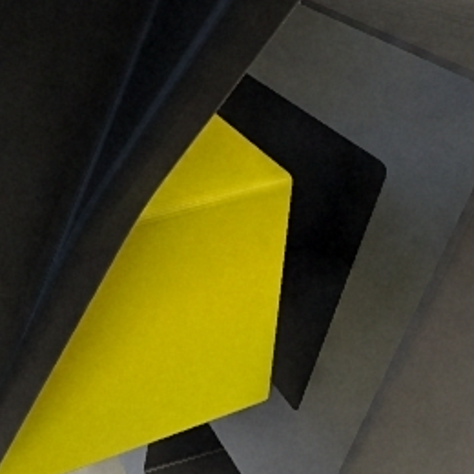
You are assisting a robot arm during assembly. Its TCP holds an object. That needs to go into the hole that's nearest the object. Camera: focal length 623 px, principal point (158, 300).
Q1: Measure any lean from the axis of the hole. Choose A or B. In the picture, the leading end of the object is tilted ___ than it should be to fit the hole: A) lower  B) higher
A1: B
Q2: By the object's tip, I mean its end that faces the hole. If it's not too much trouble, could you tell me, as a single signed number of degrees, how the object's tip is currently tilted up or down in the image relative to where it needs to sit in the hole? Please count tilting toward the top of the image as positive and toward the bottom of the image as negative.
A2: +7.9°
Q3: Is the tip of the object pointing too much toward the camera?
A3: Yes
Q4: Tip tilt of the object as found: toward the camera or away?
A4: As found, the tip is tilted 6.9° toward the camera.
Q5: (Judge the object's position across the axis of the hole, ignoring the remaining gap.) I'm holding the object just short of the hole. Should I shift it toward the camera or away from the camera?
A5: I should shift it toward the camera.
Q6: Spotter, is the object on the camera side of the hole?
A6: No
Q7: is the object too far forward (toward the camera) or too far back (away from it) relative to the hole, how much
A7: too far back, 1.5 mm
